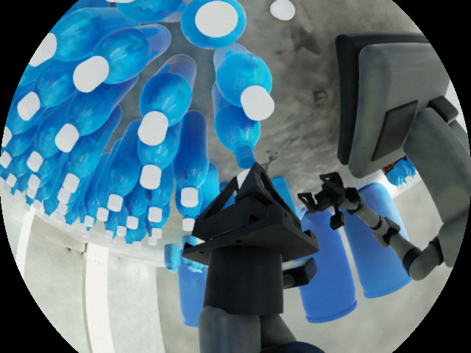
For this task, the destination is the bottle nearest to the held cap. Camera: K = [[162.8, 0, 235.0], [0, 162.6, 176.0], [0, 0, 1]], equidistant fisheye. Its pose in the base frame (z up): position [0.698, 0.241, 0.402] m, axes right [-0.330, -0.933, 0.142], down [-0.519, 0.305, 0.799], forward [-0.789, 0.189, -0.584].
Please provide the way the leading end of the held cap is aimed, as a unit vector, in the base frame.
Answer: [-0.01, 0.00, -1.00]
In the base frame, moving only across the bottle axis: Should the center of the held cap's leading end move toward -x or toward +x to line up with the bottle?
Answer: -x
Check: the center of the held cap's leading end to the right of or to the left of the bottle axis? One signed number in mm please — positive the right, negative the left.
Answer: -0.3
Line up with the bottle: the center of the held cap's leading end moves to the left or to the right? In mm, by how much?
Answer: 0.3 mm right
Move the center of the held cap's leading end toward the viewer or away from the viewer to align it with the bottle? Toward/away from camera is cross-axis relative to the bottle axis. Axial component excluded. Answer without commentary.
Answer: away
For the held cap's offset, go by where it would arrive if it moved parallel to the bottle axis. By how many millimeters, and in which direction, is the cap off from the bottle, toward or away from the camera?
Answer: 8.3 mm toward the camera
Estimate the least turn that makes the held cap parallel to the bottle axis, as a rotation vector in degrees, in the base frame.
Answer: [0, -1, 0]
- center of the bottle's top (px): (246, 162)
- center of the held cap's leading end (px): (250, 176)
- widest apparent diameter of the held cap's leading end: 26 px
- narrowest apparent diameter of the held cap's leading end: 15 px
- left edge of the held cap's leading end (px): (237, 179)
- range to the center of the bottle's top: 21.5 cm
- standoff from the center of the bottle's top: 28.6 mm
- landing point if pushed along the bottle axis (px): (245, 158)
